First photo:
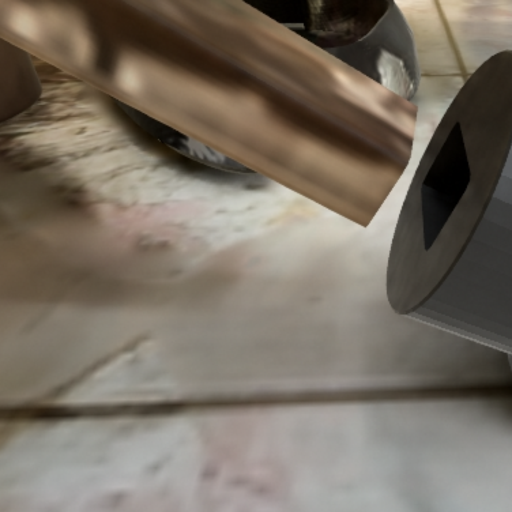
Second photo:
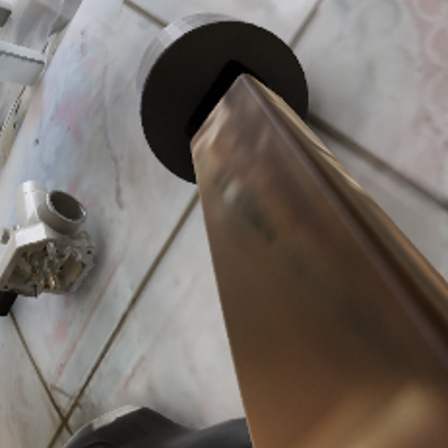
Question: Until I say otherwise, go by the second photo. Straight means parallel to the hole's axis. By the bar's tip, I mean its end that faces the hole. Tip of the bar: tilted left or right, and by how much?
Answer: Right by 6.3°
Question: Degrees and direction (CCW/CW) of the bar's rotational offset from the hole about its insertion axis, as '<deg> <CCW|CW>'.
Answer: 2.4 CW
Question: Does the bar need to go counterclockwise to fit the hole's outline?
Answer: Yes
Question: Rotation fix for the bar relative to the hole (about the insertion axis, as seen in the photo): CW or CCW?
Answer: CCW
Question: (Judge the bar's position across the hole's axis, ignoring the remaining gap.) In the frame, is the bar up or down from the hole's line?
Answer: It's down from the line in the frame.
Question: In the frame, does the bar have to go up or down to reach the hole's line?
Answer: It has to go up in the frame.
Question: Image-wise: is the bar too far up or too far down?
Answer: Too far down
